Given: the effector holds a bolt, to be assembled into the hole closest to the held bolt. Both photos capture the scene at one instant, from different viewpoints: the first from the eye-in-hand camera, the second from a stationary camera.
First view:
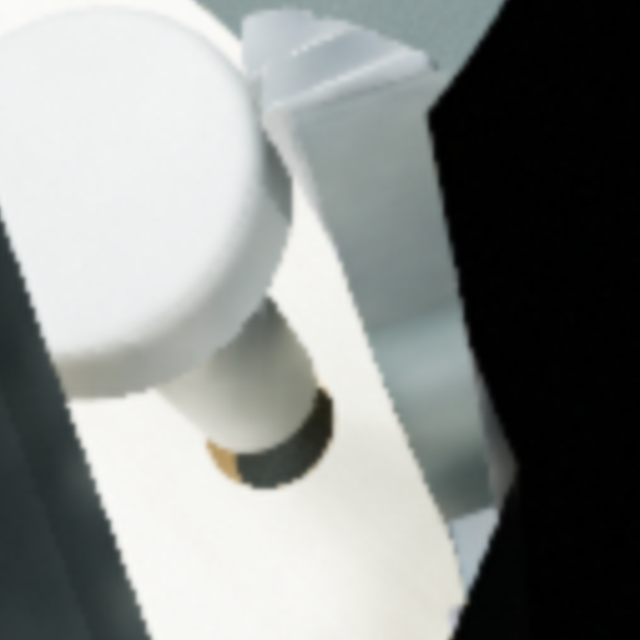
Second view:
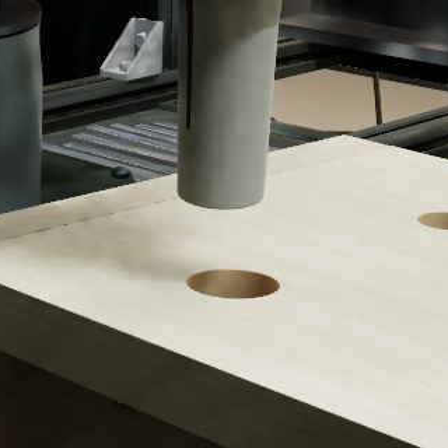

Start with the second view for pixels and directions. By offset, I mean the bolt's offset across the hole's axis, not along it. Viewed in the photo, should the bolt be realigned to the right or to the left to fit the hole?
Right
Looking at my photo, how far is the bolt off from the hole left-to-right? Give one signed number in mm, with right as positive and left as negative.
-2.7 mm
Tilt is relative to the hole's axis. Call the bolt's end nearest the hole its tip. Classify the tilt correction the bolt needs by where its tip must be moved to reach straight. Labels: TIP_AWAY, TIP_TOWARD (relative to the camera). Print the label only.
TIP_TOWARD
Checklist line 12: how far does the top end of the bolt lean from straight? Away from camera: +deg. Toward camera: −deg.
-5°
